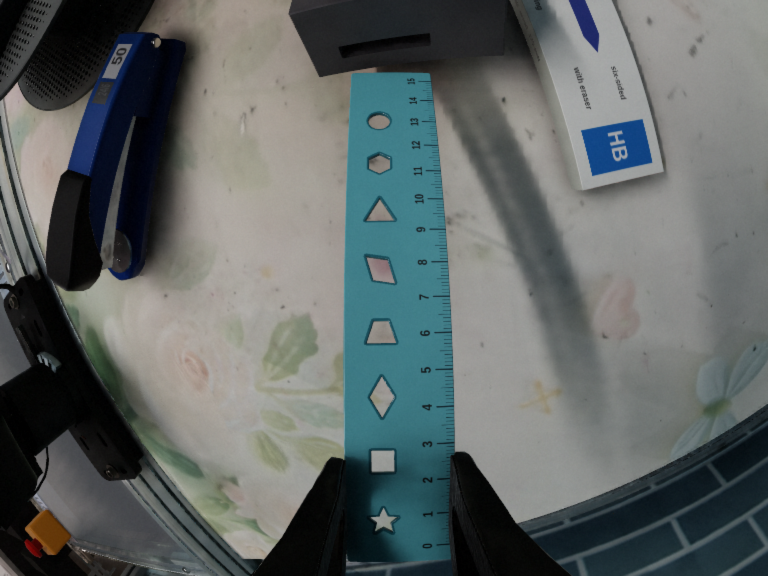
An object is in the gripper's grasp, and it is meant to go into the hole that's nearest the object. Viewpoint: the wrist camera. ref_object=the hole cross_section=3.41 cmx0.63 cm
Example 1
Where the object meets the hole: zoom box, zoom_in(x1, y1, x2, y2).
zoom_in(180, 0, 560, 380)
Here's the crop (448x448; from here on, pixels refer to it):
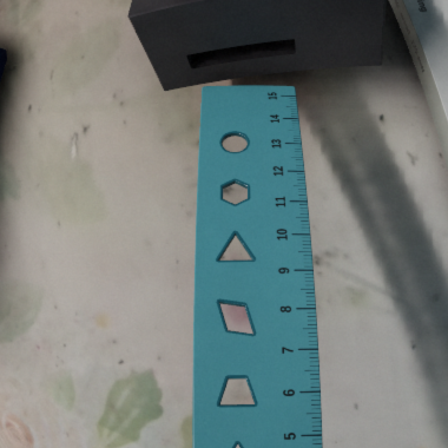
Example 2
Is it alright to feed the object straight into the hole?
Not yet. Twist the object 10.7° counterclockwise, as seen from its rear end. Move the object 1.7 mm left and 8.2 mm to the near side. Then push it straight in.
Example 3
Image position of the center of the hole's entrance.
(241, 53)
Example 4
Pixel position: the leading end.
(248, 86)
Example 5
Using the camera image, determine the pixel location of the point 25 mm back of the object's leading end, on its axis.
(250, 145)
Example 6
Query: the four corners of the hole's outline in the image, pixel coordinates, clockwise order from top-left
(186, 55), (294, 38), (296, 53), (191, 69)
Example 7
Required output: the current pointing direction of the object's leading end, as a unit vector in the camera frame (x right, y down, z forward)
[-0.01, -0.97, 0.25]
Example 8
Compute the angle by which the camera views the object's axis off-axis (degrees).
43.2°
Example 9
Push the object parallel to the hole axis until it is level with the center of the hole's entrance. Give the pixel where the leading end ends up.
(247, 71)
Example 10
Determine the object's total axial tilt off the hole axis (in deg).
0.6°
